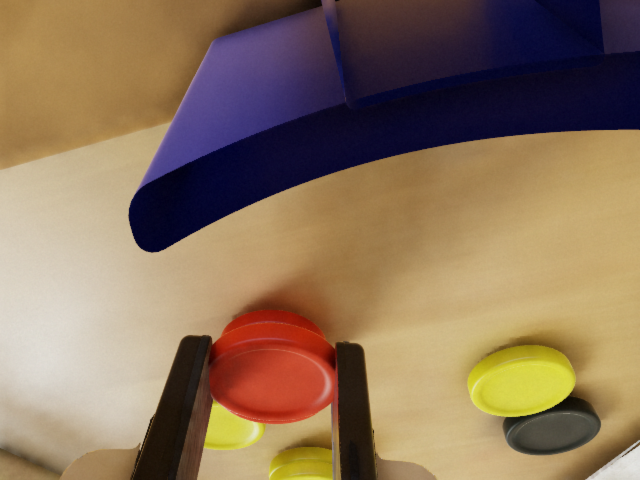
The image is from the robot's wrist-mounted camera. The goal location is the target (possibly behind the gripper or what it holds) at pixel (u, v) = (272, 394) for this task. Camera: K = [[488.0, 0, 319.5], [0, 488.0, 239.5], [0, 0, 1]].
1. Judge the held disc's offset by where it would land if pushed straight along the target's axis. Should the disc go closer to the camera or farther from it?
Farther
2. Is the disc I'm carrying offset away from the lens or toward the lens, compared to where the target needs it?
It's offset toward the lens.
